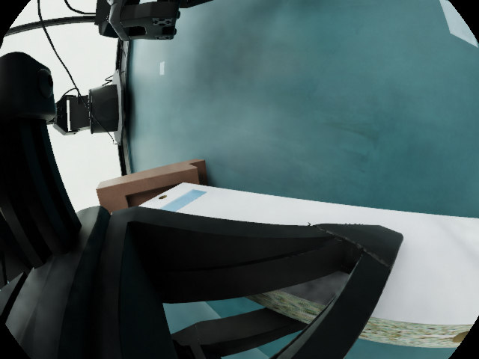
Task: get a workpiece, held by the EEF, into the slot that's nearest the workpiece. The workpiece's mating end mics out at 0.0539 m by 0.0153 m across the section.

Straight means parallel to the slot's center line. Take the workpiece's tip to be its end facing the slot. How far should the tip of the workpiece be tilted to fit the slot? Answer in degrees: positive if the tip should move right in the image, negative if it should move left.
+18.8°
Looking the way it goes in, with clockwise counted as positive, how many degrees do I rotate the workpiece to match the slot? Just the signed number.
+8.3
